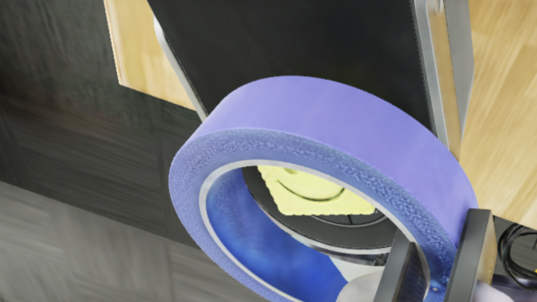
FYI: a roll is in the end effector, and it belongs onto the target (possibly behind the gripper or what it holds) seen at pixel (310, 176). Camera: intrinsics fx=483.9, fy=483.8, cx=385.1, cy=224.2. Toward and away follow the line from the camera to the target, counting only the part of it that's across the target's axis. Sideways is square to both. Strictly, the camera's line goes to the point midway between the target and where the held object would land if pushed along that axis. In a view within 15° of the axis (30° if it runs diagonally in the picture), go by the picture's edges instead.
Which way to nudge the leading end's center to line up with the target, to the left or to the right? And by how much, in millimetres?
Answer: left, 14 mm
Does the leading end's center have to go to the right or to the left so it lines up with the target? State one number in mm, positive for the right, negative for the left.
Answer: -14
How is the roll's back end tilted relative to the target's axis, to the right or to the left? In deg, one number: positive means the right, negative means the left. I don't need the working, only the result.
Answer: -3
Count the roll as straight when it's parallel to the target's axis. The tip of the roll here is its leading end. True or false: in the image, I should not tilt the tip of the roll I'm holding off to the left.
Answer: False
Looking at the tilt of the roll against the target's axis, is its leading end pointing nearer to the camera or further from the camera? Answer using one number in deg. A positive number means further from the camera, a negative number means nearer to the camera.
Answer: -6
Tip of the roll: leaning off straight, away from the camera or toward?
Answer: Toward
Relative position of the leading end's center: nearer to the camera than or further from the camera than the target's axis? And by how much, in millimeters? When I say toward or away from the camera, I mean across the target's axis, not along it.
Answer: nearer, 32 mm
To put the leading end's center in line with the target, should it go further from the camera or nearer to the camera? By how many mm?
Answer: further, 32 mm
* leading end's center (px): (338,200)
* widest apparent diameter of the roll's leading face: 293 px
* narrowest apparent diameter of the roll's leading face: 180 px
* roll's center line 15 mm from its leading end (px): (322,231)
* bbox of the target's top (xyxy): [238, 126, 376, 216]
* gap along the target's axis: 36 mm
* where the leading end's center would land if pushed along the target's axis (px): (362,141)
